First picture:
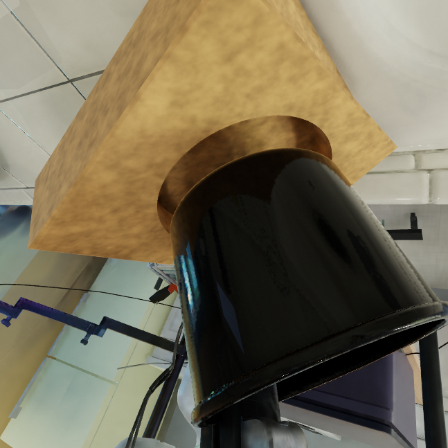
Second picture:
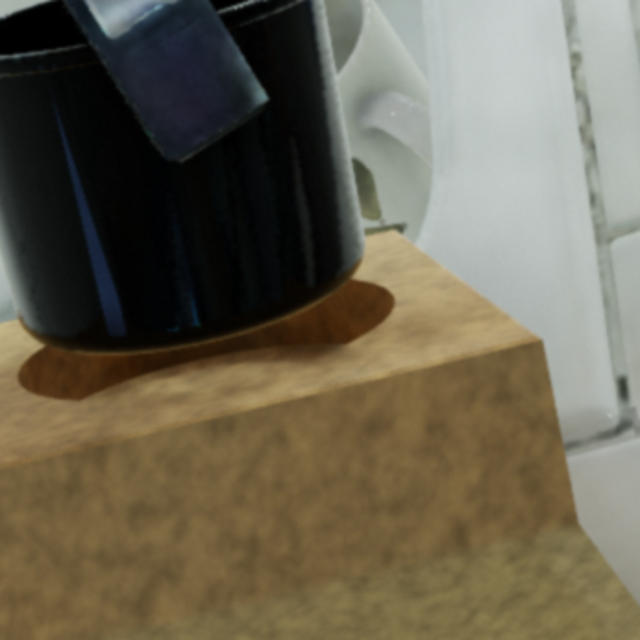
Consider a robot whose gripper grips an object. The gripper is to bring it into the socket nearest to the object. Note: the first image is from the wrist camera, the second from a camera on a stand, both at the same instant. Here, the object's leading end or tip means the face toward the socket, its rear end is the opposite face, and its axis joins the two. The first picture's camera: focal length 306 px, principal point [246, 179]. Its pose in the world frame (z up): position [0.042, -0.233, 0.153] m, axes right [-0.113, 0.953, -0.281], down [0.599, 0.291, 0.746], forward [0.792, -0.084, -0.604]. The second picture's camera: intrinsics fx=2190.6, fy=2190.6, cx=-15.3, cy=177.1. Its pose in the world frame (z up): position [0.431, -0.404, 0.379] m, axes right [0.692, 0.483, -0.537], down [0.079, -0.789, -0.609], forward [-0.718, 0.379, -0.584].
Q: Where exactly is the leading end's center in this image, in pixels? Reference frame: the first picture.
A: [256, 207]

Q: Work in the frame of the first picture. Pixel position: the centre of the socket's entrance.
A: [250, 192]

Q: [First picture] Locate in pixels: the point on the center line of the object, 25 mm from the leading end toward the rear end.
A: [279, 262]

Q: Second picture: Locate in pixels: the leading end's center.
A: [194, 298]

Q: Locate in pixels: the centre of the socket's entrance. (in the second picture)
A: [203, 335]

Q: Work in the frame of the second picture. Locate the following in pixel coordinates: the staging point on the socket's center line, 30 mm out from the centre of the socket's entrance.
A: [172, 192]

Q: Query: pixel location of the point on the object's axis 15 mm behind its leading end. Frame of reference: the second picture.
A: [178, 227]

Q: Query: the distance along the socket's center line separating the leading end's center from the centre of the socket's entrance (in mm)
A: 8.0

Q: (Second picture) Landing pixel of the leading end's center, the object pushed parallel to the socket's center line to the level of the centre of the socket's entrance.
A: [203, 336]

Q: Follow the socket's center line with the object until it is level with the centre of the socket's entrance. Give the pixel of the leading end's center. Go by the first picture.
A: [249, 193]

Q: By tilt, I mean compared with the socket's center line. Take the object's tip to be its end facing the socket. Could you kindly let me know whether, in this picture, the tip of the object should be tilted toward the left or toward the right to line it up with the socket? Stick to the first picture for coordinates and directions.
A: The tip should be tilted toward the left.

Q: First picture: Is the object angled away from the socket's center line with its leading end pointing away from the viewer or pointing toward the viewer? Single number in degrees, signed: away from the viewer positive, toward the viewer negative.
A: -1

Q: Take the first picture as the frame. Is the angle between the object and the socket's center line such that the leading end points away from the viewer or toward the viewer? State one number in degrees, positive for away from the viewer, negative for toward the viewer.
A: -1
